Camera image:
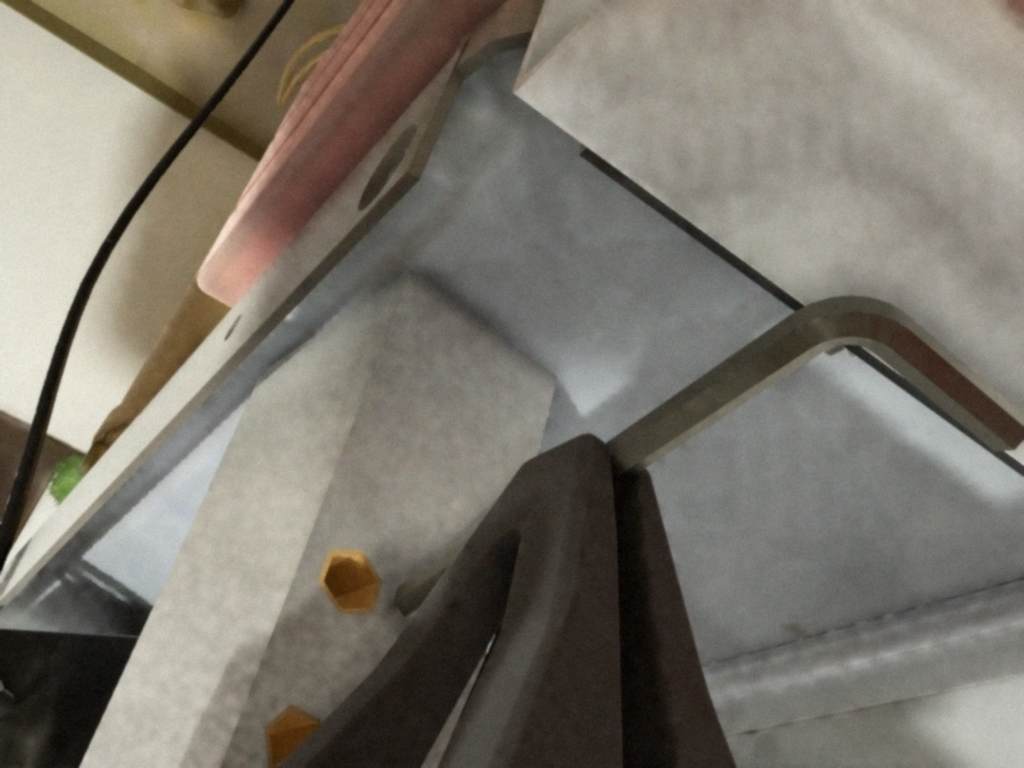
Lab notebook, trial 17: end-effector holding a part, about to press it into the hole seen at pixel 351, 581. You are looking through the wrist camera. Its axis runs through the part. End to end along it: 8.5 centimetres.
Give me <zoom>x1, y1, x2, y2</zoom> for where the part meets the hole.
<zoom>280, 508, 540, 768</zoom>
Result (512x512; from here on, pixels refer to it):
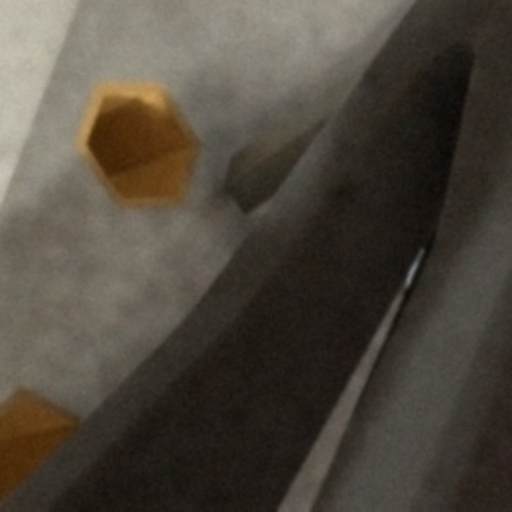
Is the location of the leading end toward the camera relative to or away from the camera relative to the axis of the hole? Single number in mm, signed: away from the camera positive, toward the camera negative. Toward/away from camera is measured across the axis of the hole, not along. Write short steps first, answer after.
Leading end at [251, 185], hole at [140, 144]
Gap along the axis ≈ 1.1 mm
Pushed straight in, it lands at [242, 189]
Its miss has a component of 81.8 px away from the camera
Scale that way ≈ 10.93 px/mm
Offset = 81.8 / 10.93 = 7.5 mm
=> 7.5
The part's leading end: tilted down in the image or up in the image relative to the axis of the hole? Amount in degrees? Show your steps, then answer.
Leading end at [251, 185]
10 mm back along its center line: [331, 133]
If it were straight, that would be at [330, 157]
The difference has a component of 21.9 px up in the image
At about 13.84 px/mm, that's 21.9 / 13.84 = 1.6 mm
Its back end leans asin(1.6 / 10) = 9° that way, so its leading end points down in the image
=> Down, 9 degrees
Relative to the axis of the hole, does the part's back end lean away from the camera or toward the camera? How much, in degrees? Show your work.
Leading end at [251, 185]
10 mm back along its center line: [331, 133]
If it were straight, that would be at [330, 157]
The difference has a component of 10.8 px away from the camera
At about 10.65 px/mm, that's 10.8 / 10.65 = 1.0 mm
Its back end leans asin(1.0 / 10) = 6° that way, so its leading end points toward the camera
=> Away, 6 degrees
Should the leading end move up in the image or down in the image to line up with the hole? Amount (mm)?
Up, 5.8 mm
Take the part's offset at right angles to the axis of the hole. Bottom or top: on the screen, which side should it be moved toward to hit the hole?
top
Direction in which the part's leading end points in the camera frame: [-0.64, 0.50, 0.58]
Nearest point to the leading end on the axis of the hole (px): [148, 141]
